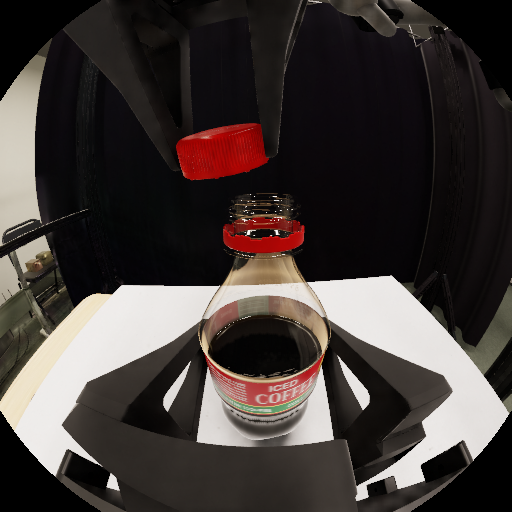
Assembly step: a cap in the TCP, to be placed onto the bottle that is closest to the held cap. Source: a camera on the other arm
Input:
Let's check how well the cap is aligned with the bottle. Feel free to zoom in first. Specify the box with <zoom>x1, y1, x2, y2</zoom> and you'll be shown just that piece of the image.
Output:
<zoom>80, 30, 350, 300</zoom>
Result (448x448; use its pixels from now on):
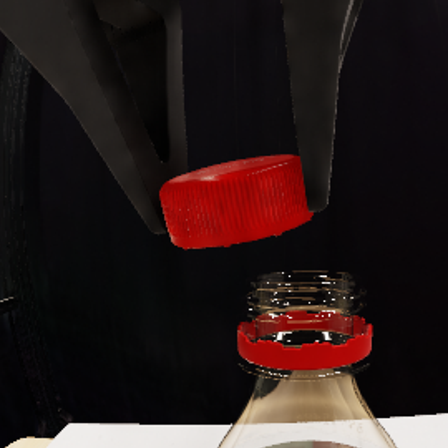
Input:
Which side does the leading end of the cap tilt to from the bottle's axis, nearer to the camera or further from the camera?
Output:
Further
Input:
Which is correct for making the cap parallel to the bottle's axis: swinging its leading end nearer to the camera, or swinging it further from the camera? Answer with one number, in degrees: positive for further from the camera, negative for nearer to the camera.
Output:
-18
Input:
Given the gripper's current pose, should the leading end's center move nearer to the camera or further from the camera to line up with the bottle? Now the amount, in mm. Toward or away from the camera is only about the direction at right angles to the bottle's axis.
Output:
Can't tell exactly from this view: probably between 3.0 mm nearer and 8.0 mm further. I'd look again from closer, or from another side.
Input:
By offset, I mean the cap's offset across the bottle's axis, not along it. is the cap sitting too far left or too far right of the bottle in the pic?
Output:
too far left
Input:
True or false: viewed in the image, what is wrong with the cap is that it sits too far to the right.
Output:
False
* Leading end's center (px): (242, 223)
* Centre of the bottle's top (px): (303, 275)
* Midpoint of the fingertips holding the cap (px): (241, 217)
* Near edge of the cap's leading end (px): (239, 246)
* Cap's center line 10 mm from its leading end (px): (233, 177)
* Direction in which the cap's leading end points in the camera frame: [0.13, 0.74, 0.66]
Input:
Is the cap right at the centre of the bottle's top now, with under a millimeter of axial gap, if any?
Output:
No
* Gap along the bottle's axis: 11.8 mm
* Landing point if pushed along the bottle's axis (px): (245, 278)
